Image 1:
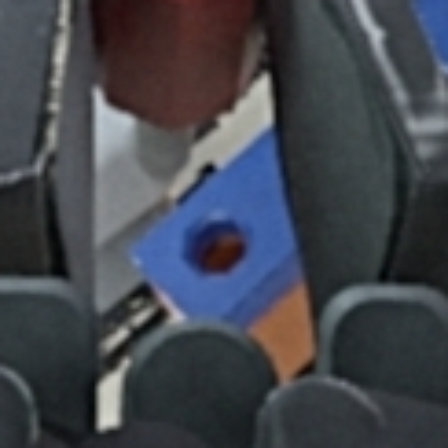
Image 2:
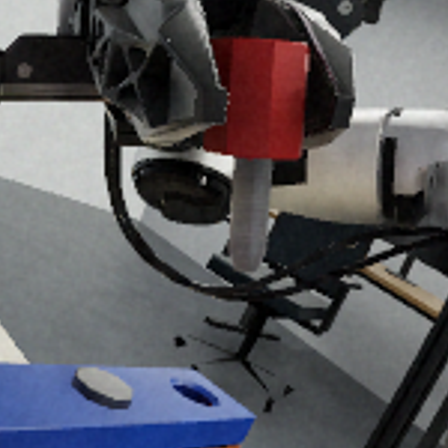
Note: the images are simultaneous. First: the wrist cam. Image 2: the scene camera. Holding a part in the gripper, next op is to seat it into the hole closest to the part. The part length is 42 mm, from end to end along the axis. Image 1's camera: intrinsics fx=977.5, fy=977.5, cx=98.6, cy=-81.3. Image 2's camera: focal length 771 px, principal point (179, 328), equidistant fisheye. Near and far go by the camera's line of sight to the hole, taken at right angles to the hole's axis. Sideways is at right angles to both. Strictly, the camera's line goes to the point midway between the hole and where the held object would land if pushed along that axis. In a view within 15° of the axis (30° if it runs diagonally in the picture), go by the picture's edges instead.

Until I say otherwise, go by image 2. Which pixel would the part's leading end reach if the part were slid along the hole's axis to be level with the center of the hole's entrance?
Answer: (189, 383)

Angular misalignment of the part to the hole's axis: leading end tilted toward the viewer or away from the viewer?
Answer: away

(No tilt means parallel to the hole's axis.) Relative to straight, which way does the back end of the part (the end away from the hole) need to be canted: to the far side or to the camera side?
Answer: Far side

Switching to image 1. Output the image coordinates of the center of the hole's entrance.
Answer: (216, 243)

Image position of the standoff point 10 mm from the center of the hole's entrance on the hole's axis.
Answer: (194, 205)

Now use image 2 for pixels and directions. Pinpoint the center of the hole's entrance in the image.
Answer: (194, 392)

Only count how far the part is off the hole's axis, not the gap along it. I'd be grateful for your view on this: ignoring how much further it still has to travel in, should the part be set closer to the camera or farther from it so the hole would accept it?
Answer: closer

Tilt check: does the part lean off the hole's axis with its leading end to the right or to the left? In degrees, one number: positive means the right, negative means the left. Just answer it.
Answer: 21.6

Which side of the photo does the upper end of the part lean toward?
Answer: The left.

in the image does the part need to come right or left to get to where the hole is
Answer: right

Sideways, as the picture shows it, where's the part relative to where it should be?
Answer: Too far left

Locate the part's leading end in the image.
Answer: (245, 270)

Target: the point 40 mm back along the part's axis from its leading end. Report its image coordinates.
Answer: (259, 52)

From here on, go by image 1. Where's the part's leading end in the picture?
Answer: (160, 169)

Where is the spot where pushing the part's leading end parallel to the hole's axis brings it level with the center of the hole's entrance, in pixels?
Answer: (220, 267)

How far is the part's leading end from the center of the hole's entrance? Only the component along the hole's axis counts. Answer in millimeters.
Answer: 24 mm

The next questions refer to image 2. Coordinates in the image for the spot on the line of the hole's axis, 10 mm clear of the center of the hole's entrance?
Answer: (217, 346)
